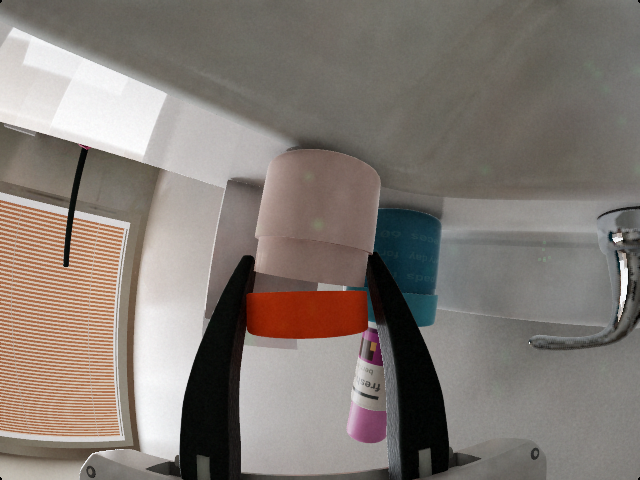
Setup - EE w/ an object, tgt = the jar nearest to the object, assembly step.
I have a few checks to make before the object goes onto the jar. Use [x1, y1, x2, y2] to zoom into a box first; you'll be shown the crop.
[230, 210, 420, 400]
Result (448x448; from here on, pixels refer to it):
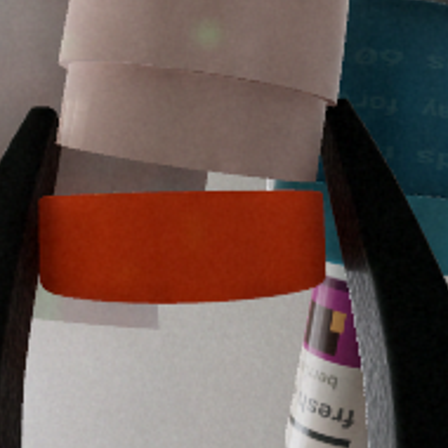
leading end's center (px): [181, 198]
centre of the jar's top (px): [185, 162]
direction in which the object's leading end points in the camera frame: [-0.03, -0.97, 0.23]
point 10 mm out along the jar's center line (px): [178, 213]
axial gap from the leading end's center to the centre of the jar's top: 7.0 mm
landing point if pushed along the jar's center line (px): [186, 162]
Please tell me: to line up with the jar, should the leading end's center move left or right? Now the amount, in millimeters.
0.1 mm left
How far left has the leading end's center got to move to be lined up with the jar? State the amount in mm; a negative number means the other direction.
0.1
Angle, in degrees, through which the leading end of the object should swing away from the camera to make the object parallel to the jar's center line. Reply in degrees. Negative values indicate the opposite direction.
-7
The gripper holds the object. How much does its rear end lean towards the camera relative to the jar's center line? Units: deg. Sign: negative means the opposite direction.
7
